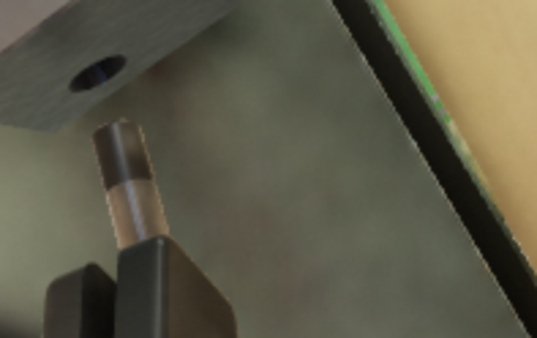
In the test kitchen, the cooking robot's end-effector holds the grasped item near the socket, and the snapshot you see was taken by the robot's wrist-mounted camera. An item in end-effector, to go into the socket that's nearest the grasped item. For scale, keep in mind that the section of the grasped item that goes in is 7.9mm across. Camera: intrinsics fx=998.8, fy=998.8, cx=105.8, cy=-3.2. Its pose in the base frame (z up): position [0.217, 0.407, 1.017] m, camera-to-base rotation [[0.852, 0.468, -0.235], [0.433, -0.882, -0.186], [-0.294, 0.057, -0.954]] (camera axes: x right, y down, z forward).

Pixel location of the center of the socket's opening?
[97, 74]
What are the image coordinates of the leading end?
[114, 127]
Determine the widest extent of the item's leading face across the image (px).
50 px
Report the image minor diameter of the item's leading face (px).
19 px
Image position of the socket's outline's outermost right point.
[126, 58]
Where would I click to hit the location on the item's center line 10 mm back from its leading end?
[130, 186]
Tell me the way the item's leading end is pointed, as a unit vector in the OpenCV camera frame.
[-0.24, -0.84, 0.48]
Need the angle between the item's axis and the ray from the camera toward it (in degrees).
68 degrees
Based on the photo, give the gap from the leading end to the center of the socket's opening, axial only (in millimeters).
9 mm
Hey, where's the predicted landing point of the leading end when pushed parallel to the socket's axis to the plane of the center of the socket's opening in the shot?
[87, 78]
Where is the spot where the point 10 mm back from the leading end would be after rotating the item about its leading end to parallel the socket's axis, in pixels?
[144, 182]
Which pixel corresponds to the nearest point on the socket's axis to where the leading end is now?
[124, 122]
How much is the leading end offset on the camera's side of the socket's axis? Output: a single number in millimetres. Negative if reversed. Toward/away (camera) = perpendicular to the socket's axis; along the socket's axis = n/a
0
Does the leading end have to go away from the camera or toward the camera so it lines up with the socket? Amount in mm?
0 mm
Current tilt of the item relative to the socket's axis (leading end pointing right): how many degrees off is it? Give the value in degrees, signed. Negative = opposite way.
13
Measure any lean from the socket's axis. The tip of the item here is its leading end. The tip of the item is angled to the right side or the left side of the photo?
It is angled to the right side.
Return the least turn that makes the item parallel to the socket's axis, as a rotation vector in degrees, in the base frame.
[2, 10, 9]
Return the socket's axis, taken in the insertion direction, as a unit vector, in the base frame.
[-0.85, 0.43, -0.28]
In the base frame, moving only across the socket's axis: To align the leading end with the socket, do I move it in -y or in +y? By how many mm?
+y, 1 mm
